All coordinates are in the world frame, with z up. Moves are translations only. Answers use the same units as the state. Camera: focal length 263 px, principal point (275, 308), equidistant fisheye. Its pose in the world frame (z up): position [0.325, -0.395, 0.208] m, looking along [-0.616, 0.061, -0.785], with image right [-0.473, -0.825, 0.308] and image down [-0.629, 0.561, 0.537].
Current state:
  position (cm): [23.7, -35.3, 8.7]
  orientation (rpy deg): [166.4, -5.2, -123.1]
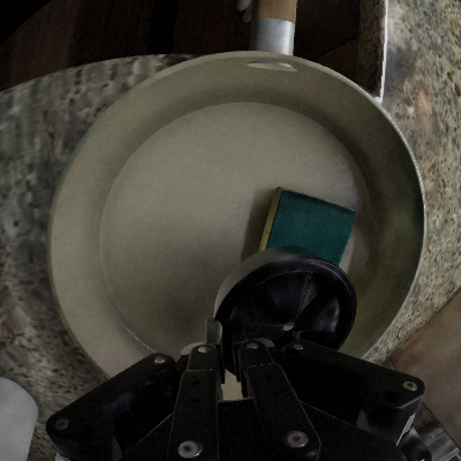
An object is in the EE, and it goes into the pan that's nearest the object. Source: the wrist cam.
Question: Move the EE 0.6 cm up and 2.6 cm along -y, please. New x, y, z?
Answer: [23.7, -37.9, 9.3]
